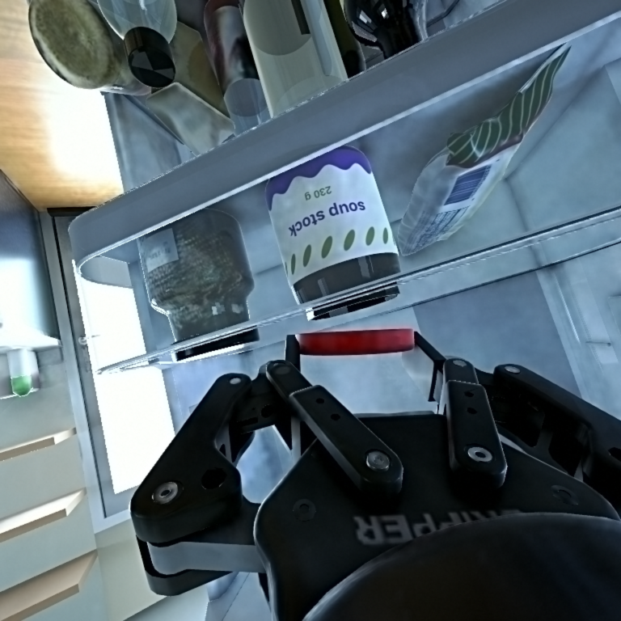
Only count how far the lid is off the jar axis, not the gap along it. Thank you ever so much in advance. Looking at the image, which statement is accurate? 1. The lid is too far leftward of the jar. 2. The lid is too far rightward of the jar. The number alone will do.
1

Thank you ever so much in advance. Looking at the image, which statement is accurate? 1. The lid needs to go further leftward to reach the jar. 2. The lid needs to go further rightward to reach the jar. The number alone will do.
2

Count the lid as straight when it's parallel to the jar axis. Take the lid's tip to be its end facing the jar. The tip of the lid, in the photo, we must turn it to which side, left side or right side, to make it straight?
left

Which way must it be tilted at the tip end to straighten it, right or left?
left
